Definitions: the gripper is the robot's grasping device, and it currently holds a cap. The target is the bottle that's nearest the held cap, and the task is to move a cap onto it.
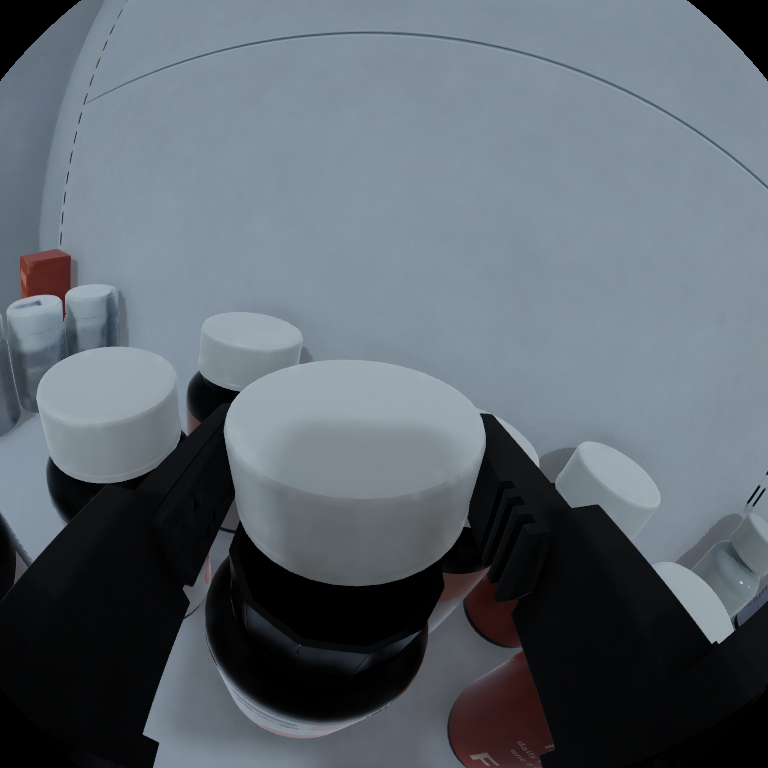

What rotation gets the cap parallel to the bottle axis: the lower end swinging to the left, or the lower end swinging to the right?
left

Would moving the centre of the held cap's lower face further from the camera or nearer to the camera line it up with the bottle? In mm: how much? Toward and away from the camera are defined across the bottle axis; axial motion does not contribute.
nearer, 12.9 mm
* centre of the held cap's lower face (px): [352, 486]
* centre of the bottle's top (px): [341, 552]
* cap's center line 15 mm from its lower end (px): [355, 425]
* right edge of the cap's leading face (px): [467, 503]
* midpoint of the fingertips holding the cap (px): [355, 443]
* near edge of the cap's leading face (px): [320, 582]
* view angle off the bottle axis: 36 deg
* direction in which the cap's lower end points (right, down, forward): [-0.08, 0.90, 0.42]
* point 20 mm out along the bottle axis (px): [367, 479]
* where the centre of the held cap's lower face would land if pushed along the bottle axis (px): [346, 505]
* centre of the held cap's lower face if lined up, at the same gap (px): [348, 534]
